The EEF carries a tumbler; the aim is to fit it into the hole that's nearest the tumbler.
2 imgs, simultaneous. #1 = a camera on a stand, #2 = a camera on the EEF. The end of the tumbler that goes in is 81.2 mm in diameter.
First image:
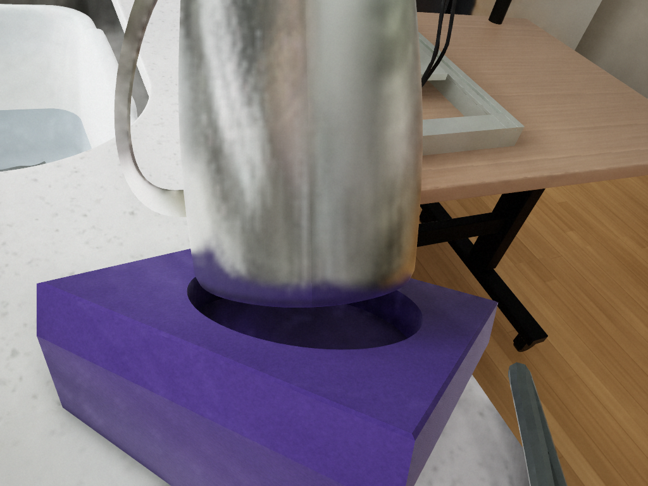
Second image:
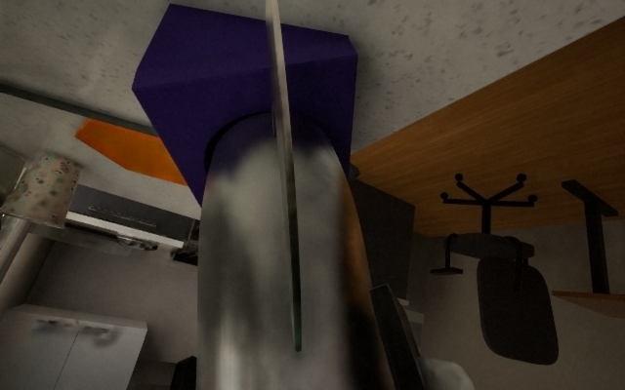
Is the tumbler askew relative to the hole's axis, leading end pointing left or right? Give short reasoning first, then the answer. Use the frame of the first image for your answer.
Leading end at (305,273)
50 mm back along its center line: (302,136)
If it were straight, that would be at (323,137)
The difference has a component of 21.7 px left
At about 2.87 px/mm, that's 21.7 / 2.87 = 7.6 mm
Its back end leans asin(7.6 / 50) = 9° that way, so its leading end points right
So: right
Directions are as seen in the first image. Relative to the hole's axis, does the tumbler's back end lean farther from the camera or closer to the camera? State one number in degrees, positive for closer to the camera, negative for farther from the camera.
-1
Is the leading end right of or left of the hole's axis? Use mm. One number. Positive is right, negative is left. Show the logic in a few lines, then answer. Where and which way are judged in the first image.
Leading end at (305,273), hole at (306,296)
Gap along the axis ≈ 6.5 mm
Pushed straight in, it lands at (303,290)
Its miss has a component of 4.2 px left
Scale that way ≈ 2.71 px/mm
Offset = 4.2 / 2.71 = 1.5 mm
So: -1.5
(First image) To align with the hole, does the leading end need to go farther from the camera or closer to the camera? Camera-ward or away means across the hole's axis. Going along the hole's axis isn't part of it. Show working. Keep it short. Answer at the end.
The first image: leading end at (305,273), hole at (306,296)
The second image: leading end at (275,164), hole at (268,163)
Let g be the gap along the axis, d the offset away from the first image's camera, and s the offset to the right in the first image
s ≈ -1.6 mm
In the first image it looks 8.0 mm out along the axis: 0.94 g + 0.34 d = 8.0
In the second image it looks 4.3 mm across the axis (right is positive): 0.87 d + 0.49 s = 4.3
Solving: g = 6.4 mm, d = 5.8 mm
So: closer
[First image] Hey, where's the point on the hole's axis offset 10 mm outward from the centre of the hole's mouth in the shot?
(310,269)
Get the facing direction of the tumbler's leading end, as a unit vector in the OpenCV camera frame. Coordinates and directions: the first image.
[0.01, 0.97, 0.22]
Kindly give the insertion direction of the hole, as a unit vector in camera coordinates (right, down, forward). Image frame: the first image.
[-0.14, 0.96, 0.23]
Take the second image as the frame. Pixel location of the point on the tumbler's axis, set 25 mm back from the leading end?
(277,190)
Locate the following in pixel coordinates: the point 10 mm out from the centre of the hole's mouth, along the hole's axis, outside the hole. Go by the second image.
(270,173)
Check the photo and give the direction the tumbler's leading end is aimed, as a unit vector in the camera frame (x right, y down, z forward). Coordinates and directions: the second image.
[-0.14, -0.69, 0.71]
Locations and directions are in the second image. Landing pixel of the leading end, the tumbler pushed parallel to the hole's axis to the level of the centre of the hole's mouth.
(274,157)
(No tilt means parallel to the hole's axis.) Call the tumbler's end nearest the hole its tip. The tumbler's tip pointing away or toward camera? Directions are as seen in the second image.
away
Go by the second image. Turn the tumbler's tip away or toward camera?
toward
